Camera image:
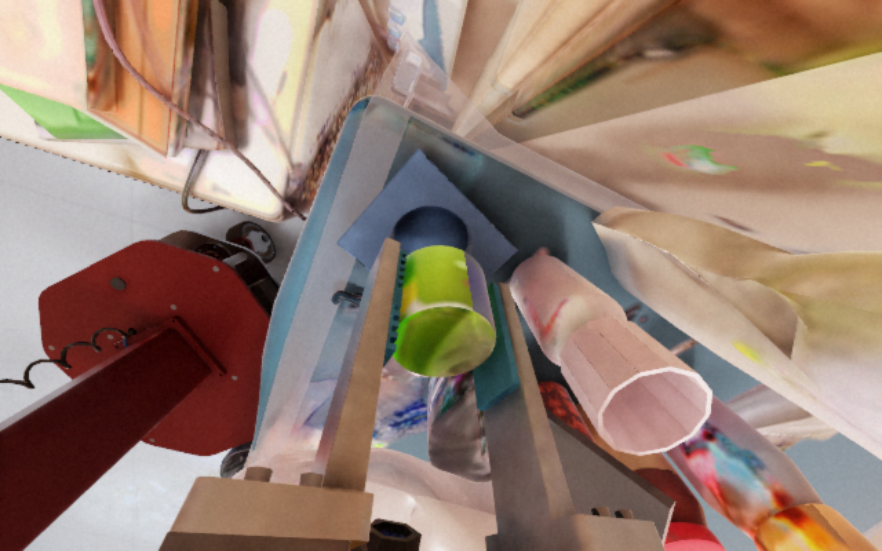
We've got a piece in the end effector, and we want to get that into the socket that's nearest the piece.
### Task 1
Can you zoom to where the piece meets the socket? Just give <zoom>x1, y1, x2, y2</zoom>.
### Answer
<zoom>340, 200, 570, 430</zoom>
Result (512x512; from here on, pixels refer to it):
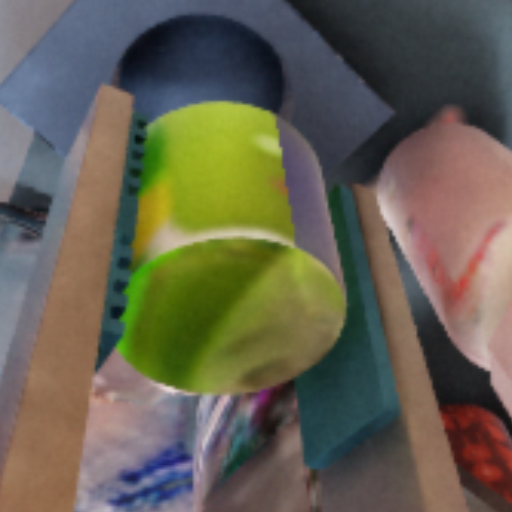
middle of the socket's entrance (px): (201, 107)
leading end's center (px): (216, 189)
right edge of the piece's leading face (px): (319, 187)
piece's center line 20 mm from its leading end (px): (223, 262)
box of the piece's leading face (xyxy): [112, 99, 319, 264]
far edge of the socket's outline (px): (201, 193)
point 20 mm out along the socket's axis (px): (199, 133)
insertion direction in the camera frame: [-0.02, -0.35, 0.94]

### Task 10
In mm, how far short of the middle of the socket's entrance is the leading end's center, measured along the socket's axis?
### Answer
Unclear from this far: about 19 to 35 mm. A closer look would settle it.
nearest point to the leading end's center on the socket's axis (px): (199, 151)
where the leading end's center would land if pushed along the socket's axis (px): (215, 139)

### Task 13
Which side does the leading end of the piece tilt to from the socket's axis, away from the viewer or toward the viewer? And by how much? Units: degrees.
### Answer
15.9 deg toward

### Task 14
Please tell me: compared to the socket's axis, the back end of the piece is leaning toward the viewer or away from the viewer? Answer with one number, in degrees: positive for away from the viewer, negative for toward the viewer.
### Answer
15.9

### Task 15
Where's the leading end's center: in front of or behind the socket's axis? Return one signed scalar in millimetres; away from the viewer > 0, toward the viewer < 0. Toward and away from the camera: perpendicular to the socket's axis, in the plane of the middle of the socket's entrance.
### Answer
8

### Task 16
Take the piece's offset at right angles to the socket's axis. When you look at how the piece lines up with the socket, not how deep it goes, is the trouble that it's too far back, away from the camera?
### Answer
Yes
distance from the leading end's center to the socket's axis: 9 mm
